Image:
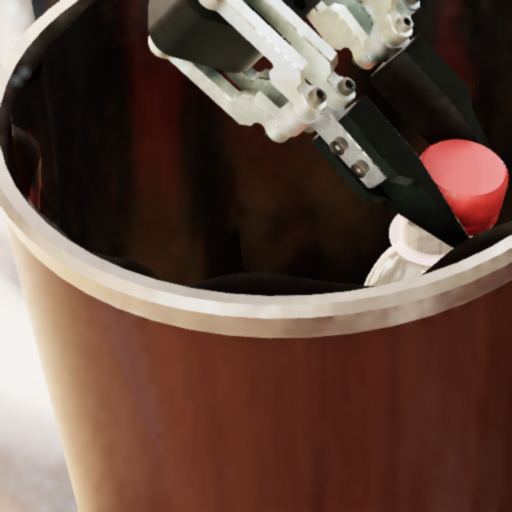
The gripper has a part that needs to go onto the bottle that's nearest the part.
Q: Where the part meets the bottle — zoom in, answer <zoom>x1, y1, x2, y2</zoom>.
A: <zoom>302, 110, 512, 320</zoom>
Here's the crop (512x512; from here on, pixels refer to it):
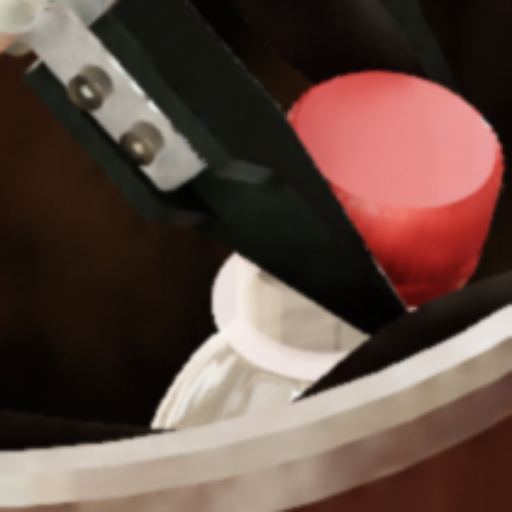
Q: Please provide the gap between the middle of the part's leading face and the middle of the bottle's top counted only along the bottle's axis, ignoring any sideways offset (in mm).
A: 18 mm
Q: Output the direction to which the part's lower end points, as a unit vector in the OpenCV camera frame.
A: [-0.09, 0.69, 0.72]
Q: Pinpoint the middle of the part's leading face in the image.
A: x=371, y=231
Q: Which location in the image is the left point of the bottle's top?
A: x=212, y=292
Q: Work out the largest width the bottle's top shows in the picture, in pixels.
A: 226 px
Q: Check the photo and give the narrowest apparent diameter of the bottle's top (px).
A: 150 px
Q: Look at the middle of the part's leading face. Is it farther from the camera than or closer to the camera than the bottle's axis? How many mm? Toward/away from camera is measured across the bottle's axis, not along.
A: closer, 6 mm
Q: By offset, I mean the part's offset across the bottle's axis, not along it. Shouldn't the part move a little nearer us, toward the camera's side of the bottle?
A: No
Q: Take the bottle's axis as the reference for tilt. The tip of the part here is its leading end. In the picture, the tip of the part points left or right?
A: left
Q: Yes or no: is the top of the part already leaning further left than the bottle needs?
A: no
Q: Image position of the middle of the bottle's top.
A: x=325, y=296
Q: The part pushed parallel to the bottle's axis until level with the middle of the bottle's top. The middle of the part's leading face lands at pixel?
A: x=367, y=324
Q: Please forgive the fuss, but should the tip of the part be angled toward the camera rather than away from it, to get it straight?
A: Yes
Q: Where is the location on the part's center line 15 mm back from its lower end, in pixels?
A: x=392, y=152
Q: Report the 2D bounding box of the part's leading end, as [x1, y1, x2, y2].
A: [262, 156, 480, 309]
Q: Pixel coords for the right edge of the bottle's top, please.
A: x=440, y=299
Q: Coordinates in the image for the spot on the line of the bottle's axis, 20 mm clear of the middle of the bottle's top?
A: x=328, y=190
